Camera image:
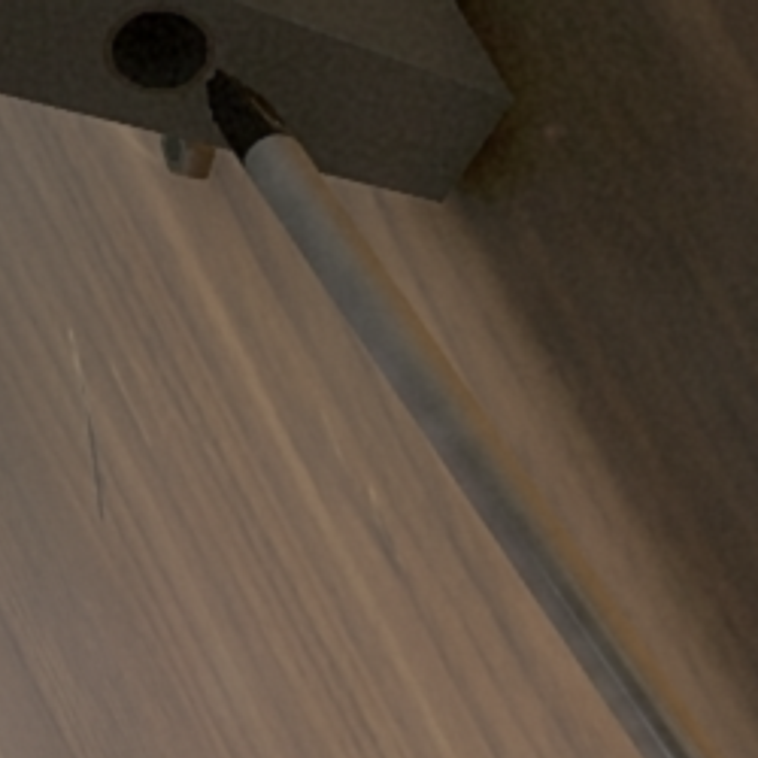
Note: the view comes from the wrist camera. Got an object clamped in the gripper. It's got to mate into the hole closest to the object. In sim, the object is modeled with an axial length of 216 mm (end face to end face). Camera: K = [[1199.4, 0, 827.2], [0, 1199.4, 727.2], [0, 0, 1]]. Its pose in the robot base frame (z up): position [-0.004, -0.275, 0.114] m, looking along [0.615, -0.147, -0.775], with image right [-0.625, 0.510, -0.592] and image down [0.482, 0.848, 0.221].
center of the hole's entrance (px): (160, 51)
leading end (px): (219, 79)
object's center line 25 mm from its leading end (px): (345, 264)
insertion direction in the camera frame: [-0.51, -0.85, 0.15]
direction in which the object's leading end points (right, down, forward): [-0.57, -0.81, 0.14]
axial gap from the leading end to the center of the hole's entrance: 5.8 mm
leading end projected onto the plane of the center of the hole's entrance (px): (195, 36)
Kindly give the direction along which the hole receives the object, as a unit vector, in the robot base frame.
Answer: [0.00, -1.00, 0.00]
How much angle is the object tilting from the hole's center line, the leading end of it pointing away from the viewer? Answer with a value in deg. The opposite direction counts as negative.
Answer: 0
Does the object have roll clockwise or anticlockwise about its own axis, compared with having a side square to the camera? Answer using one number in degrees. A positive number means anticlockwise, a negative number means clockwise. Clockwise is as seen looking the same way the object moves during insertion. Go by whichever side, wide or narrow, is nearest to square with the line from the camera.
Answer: 24
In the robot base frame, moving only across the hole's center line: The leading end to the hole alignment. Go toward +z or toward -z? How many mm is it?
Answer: 2.8 mm +z
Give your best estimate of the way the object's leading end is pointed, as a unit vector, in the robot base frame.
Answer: [0.05, -1.00, 0.05]
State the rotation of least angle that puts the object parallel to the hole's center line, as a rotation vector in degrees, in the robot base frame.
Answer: [3, 0, -3]
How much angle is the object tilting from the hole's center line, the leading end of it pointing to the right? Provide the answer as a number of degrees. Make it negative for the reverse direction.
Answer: -4
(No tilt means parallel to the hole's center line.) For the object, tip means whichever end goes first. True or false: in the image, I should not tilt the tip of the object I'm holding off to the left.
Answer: True
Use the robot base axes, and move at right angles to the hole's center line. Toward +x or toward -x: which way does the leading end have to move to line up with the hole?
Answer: +x
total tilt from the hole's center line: 4°
